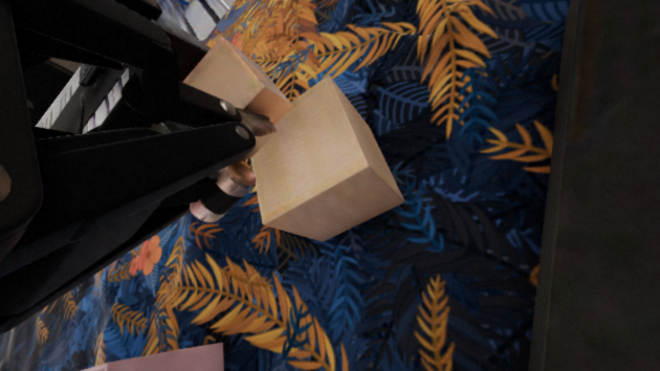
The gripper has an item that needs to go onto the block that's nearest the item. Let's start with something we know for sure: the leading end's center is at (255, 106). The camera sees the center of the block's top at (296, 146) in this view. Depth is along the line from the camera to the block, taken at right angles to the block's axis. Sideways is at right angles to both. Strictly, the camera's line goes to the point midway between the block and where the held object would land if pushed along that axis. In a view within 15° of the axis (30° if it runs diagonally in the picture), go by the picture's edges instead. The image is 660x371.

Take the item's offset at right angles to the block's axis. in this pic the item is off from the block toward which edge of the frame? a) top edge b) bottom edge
a
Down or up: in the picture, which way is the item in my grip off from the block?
up
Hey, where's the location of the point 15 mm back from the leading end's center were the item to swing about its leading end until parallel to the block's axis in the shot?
(233, 89)
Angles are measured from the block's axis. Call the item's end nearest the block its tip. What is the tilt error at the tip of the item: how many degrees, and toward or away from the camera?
24° away from the camera
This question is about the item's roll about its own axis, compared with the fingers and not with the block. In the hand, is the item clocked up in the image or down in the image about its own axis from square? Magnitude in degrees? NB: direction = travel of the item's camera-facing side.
2° up
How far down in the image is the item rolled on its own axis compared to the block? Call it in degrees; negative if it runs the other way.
-14
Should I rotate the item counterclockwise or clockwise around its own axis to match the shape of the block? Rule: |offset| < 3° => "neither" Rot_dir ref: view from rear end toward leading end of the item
Clockwise
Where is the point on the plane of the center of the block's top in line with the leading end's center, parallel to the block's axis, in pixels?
(275, 121)
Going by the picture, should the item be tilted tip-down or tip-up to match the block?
tip-down
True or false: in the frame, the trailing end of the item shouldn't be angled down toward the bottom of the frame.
True
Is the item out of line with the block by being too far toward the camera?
No
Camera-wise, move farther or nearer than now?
Nearer
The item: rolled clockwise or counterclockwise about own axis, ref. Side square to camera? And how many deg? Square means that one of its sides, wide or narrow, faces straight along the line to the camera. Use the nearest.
22° clockwise
